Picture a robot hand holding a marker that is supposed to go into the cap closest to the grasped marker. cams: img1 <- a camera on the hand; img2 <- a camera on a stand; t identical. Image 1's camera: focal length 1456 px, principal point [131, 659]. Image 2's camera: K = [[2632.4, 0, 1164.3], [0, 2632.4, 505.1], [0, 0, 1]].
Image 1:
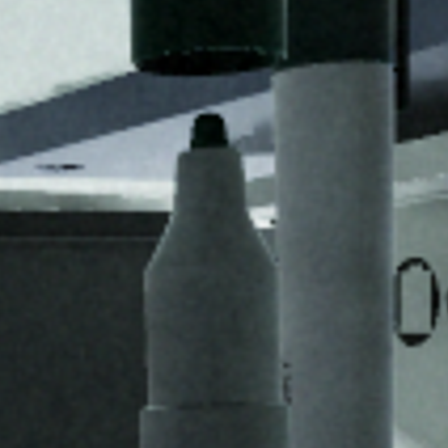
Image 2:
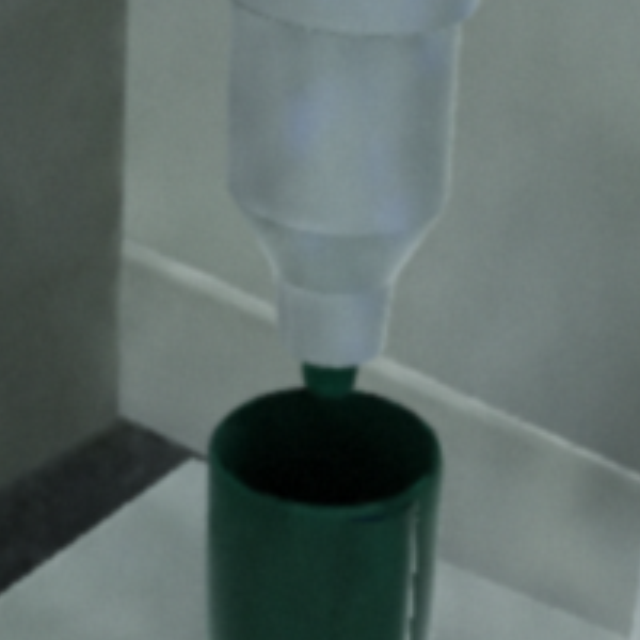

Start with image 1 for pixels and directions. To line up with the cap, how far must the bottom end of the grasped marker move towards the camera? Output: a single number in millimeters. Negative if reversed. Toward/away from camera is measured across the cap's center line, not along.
0.5
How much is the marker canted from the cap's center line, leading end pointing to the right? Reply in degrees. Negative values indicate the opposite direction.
1
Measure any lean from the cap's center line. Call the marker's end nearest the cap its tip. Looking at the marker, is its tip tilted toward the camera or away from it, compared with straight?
away
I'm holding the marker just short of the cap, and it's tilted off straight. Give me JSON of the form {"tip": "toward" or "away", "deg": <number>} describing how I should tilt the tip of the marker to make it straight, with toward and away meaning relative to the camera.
{"tip": "toward", "deg": 4}
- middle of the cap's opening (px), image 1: [209, 61]
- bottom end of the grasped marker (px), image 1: [208, 112]
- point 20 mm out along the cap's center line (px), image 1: [216, 263]
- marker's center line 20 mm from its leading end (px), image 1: [213, 310]
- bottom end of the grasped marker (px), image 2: [328, 394]
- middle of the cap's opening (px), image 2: [328, 448]
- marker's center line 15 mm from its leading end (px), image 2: [339, 200]
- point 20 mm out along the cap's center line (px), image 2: [346, 203]
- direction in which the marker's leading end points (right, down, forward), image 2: [-0.20, 0.84, 0.50]
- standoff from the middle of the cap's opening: 4.9 mm
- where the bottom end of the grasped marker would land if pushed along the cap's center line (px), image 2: [324, 451]
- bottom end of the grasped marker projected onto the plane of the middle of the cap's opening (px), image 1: [206, 62]
